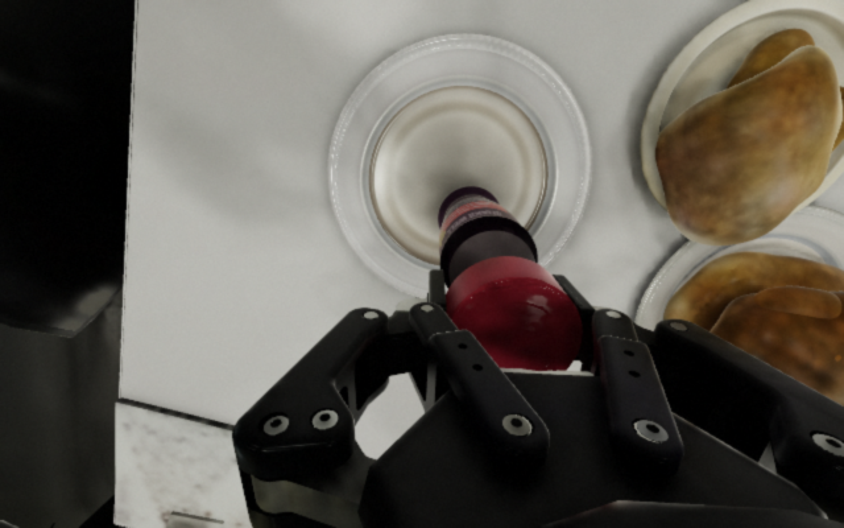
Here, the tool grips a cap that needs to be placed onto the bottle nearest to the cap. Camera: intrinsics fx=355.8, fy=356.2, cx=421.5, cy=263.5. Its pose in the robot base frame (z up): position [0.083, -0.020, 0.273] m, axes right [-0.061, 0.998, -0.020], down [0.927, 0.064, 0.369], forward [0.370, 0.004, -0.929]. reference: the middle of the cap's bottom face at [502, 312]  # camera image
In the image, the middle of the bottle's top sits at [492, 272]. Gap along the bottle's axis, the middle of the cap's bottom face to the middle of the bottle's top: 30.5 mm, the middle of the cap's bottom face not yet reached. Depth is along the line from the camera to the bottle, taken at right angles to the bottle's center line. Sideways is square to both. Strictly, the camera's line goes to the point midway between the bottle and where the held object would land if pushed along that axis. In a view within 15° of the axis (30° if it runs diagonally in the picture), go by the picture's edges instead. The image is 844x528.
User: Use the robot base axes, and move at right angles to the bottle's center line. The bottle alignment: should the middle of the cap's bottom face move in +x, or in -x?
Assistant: -x
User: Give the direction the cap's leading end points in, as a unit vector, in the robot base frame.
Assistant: [0.00, 0.00, -1.00]
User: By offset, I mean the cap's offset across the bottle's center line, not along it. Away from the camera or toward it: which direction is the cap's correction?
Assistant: Toward the camera.
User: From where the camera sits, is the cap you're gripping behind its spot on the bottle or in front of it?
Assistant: Behind
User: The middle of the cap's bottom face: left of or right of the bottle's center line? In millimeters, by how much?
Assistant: Left, 2.5 mm
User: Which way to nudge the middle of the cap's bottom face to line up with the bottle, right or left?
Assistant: Right
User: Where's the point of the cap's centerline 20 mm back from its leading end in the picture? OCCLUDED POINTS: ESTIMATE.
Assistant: [512, 339]
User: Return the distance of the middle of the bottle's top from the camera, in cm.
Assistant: 17.7 cm
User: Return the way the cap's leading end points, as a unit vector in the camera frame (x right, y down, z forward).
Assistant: [0.02, -0.37, 0.93]
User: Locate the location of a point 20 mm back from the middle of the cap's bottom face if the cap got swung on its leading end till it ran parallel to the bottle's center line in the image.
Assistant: [512, 339]
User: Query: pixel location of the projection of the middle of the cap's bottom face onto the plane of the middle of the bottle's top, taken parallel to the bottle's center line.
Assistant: [490, 281]
